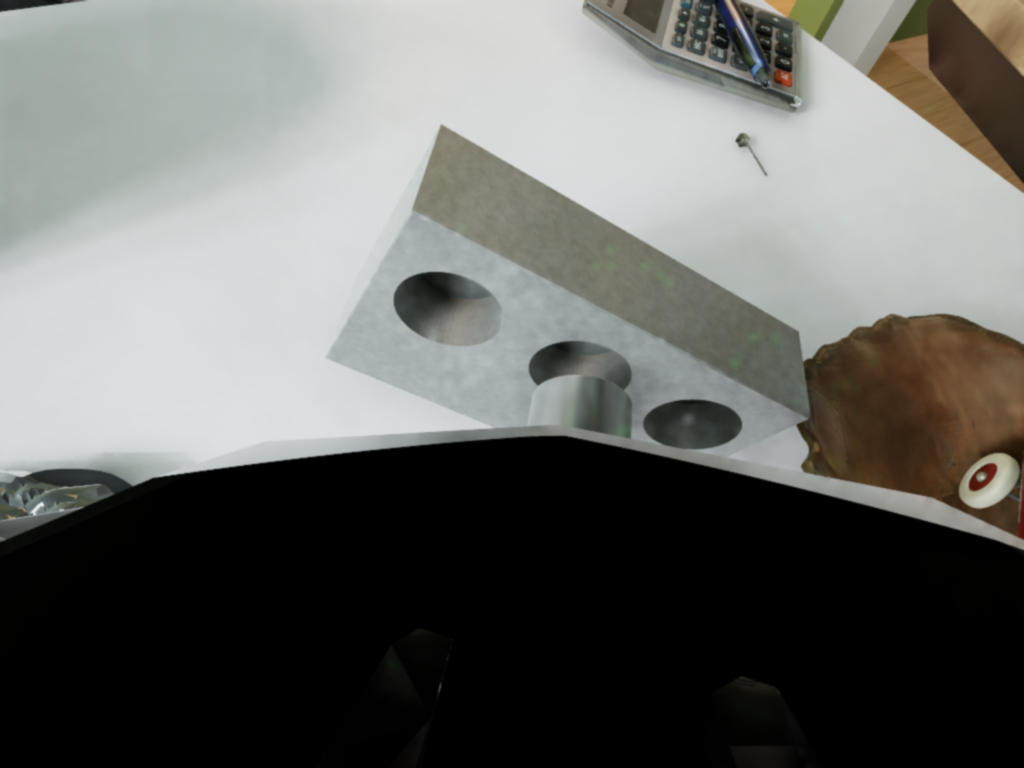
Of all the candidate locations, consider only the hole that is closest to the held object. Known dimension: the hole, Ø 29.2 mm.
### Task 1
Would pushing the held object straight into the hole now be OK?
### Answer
No. Move the held object 1.4 mm left and 4.4 mm away from the camera. Then guide it straight in.
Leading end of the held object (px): (581, 401)
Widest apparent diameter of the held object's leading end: 100 px
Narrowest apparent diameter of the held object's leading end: 52 px
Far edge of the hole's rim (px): (576, 401)
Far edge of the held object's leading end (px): (579, 425)
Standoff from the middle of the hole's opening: 12.3 mm
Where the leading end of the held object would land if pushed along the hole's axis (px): (585, 364)
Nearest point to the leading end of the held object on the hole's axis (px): (575, 409)
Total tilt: 2°
